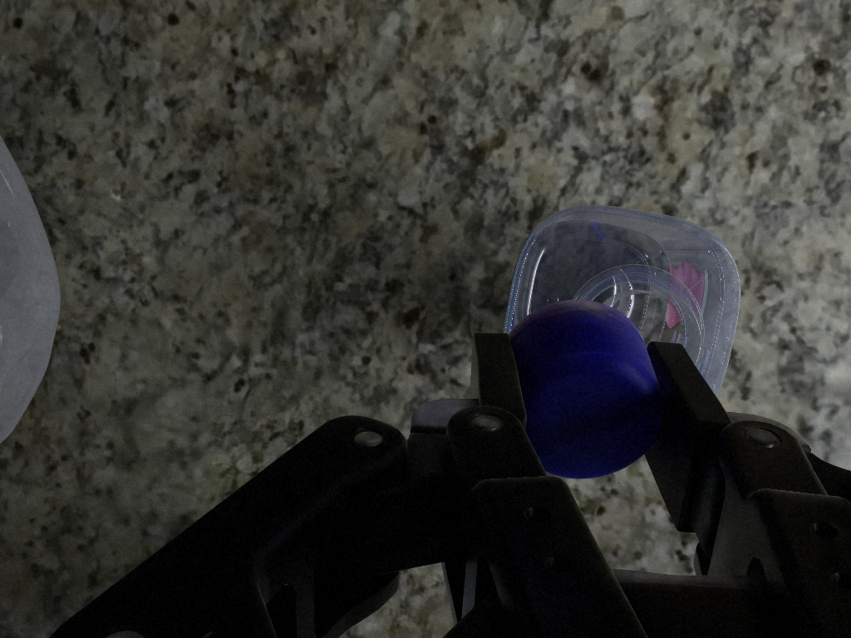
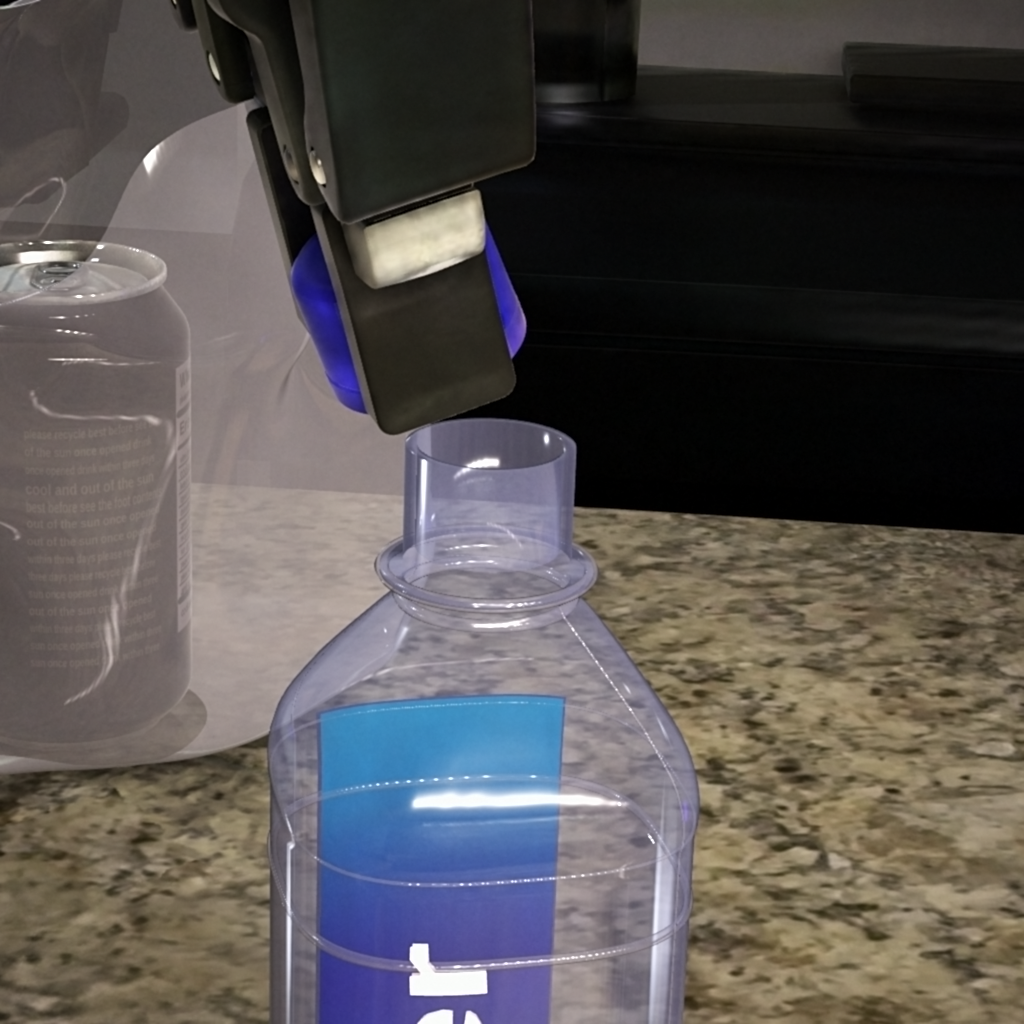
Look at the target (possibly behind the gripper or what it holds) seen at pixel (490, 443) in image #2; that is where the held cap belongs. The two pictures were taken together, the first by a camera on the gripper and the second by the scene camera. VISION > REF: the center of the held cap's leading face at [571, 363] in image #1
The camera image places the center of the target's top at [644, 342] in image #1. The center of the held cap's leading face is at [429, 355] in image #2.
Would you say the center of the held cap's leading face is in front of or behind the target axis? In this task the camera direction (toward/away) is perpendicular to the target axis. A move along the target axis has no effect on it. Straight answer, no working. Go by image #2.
Behind

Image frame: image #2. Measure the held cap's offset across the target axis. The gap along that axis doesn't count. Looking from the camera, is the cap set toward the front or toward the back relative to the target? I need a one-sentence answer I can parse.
It is set toward the back.

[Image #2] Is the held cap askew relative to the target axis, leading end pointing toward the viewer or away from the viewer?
Away

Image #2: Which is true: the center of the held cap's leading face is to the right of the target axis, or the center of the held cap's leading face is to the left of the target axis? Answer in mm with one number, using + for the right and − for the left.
-9.5

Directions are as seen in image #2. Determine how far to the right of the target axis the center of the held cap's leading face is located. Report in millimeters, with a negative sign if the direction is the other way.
-9.5
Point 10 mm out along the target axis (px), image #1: [651, 348]
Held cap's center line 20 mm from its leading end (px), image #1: [585, 419]
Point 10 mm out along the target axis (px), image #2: [493, 379]
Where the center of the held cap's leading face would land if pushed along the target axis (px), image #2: [428, 413]
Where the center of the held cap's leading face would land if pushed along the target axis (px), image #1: [569, 357]

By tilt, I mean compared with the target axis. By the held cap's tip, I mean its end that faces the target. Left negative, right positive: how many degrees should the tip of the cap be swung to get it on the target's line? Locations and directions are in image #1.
4.6°

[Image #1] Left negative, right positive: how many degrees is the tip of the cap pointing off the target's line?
-4.6°
